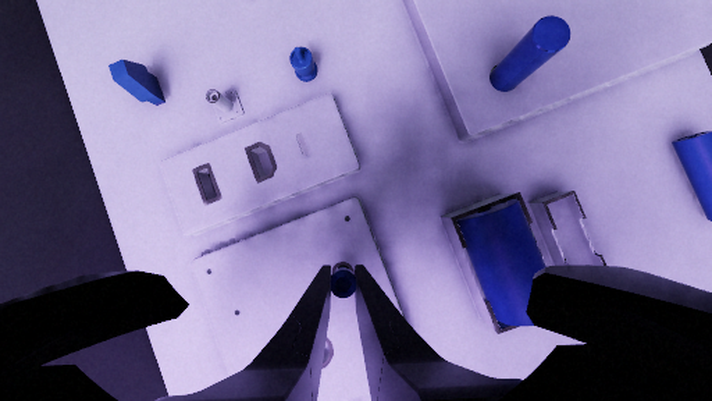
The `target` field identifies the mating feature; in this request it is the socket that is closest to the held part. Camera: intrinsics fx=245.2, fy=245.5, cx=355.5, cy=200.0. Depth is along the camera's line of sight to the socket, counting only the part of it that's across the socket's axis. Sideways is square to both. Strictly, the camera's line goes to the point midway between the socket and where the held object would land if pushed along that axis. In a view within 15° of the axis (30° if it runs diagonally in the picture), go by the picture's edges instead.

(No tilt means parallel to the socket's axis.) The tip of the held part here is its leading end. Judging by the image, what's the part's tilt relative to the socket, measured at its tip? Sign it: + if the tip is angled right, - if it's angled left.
-3°
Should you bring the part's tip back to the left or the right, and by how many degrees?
The right, 3°
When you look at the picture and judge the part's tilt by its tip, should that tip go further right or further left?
The tip should go further right.
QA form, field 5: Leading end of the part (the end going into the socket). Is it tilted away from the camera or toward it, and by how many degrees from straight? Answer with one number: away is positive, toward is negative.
8°
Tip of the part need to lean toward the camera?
Yes
